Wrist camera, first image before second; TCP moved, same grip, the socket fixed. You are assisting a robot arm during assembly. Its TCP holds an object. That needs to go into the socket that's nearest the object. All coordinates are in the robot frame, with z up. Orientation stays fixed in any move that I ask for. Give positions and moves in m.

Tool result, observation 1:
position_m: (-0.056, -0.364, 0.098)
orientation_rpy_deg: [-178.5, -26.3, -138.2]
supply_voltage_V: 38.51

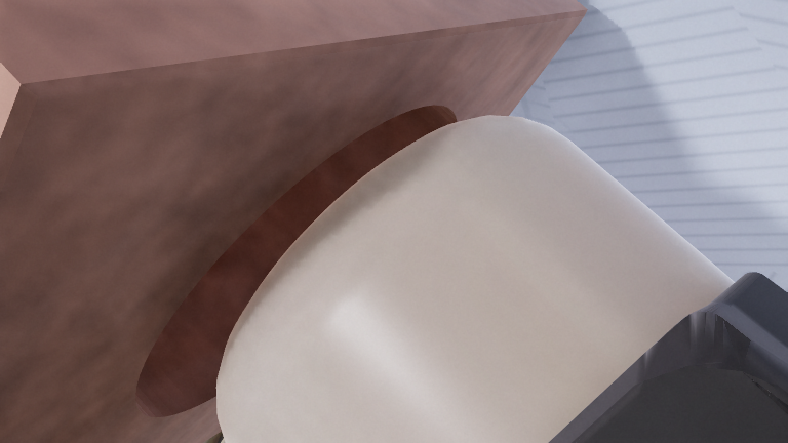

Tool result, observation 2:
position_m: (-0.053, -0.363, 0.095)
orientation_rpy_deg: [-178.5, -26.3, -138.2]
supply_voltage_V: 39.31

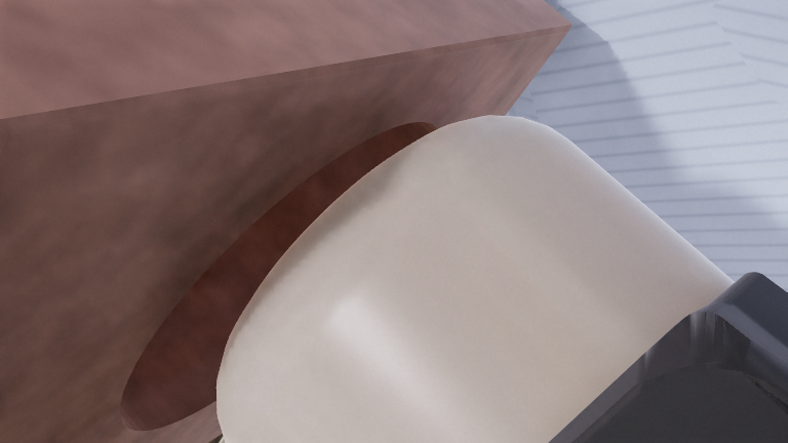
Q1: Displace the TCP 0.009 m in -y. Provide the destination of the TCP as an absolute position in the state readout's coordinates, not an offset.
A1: (-0.053, -0.372, 0.095)

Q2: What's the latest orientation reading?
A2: [-178.5, -26.3, -138.2]
